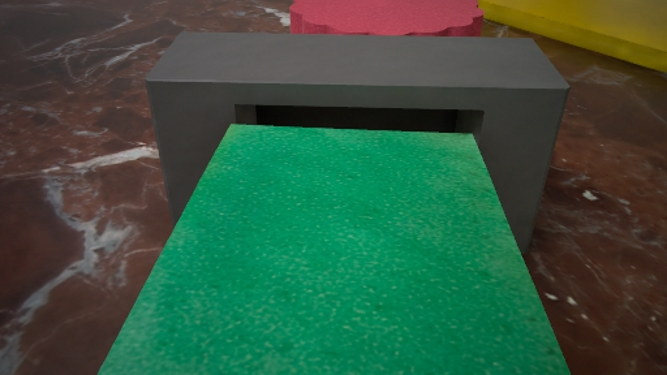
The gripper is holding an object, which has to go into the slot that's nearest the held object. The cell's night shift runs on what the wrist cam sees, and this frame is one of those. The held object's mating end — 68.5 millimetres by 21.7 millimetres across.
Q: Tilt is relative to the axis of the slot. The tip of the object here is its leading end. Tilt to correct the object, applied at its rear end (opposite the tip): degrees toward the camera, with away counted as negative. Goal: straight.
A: -4°
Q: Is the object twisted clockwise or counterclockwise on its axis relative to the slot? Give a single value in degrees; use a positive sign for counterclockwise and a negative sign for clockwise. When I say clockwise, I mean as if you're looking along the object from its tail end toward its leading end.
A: 0
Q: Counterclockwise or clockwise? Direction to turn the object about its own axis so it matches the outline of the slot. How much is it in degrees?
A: 0°
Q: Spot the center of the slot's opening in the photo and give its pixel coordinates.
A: (357, 146)
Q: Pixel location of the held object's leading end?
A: (349, 161)
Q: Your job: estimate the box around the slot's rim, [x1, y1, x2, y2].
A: [234, 104, 484, 184]
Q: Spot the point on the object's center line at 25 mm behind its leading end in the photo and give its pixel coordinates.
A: (347, 206)
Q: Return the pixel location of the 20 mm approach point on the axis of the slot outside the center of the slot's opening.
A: (358, 182)
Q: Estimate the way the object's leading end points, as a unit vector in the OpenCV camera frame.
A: [0.05, -0.49, 0.87]
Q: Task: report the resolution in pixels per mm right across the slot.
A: 3.3
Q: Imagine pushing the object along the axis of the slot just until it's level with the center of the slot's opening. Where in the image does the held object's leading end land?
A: (349, 146)
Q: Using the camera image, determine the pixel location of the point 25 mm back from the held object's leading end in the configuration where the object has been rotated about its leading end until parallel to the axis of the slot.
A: (349, 212)
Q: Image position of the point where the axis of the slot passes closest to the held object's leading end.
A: (357, 161)
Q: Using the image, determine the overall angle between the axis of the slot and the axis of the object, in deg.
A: 5°
